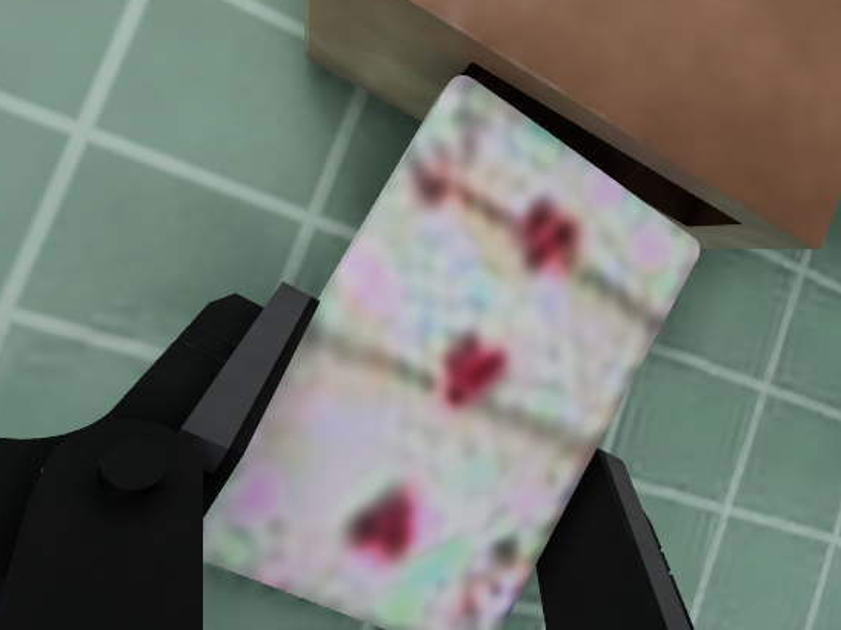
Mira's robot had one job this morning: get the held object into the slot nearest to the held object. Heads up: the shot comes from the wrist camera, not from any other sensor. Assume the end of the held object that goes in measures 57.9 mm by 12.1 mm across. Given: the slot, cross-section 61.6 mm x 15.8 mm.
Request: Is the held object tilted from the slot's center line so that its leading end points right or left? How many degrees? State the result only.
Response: 6 degrees right

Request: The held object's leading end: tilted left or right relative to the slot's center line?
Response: right

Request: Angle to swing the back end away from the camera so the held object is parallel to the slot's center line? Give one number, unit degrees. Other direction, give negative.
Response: 0

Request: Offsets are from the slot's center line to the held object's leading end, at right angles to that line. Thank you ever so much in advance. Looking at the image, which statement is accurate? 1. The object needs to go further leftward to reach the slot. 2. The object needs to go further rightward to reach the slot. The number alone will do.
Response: 2

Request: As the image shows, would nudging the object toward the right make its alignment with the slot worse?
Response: No

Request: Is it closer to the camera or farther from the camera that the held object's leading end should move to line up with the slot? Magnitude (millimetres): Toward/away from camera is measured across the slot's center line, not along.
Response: 2 mm farther

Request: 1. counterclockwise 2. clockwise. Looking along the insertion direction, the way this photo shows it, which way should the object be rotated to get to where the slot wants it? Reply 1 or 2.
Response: 2

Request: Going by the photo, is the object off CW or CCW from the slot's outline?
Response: It's off 2° CCW.
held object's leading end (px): (576, 164)
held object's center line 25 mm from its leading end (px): (512, 277)
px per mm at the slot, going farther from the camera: 1.9
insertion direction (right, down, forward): [0.40, -0.91, 0.10]
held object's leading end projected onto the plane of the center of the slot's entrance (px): (583, 148)
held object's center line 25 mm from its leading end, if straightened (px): (525, 283)
